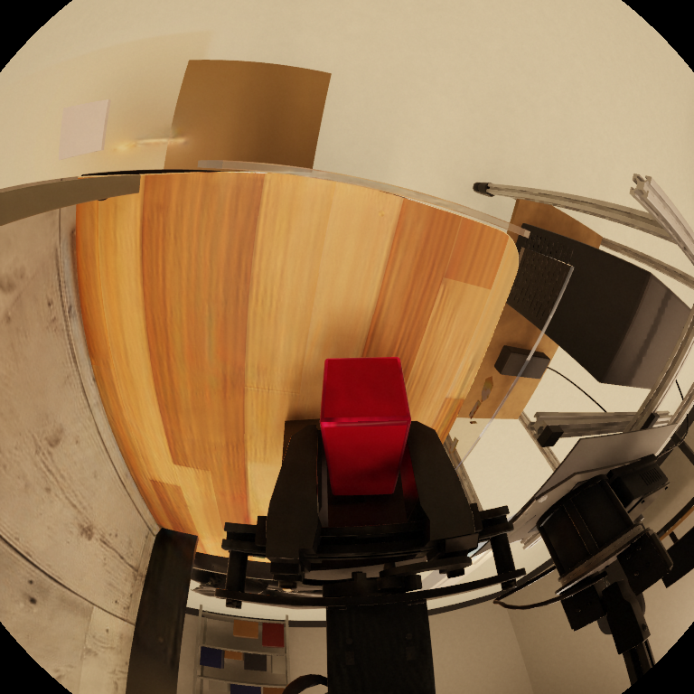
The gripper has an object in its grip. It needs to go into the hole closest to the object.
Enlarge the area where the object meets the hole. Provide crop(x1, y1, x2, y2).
crop(230, 310, 490, 570)
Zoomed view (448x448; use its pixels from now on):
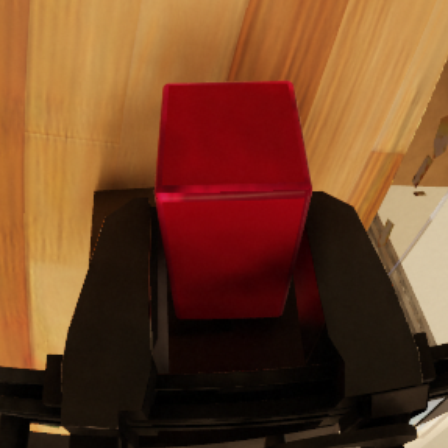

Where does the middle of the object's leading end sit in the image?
(228, 271)

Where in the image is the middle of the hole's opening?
(177, 289)

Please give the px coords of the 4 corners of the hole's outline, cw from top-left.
(126, 250), (221, 243), (236, 330), (126, 339)

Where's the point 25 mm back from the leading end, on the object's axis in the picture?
(229, 226)

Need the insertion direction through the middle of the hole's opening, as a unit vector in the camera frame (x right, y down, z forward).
[0.02, 0.86, 0.50]

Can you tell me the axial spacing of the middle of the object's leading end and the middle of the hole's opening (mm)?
5

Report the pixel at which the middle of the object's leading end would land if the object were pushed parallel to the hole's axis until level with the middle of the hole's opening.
(227, 281)

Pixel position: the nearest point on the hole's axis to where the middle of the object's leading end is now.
(176, 278)

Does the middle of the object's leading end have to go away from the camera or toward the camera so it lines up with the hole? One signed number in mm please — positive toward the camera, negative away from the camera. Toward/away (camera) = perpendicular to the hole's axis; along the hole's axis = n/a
2

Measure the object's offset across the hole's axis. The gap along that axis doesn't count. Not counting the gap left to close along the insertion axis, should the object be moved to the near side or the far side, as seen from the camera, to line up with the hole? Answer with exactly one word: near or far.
near

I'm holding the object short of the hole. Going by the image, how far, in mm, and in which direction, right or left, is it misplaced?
15 mm, right

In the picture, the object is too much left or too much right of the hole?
Too much right

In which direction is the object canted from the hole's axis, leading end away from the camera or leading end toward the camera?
Away

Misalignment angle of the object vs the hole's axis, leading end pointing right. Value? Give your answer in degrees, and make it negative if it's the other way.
1

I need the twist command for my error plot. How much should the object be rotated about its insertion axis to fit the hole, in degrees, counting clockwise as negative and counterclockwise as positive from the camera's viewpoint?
6°

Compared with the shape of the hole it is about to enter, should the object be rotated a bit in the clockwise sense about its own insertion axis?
No

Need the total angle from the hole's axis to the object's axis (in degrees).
10

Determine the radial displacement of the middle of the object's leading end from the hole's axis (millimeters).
15
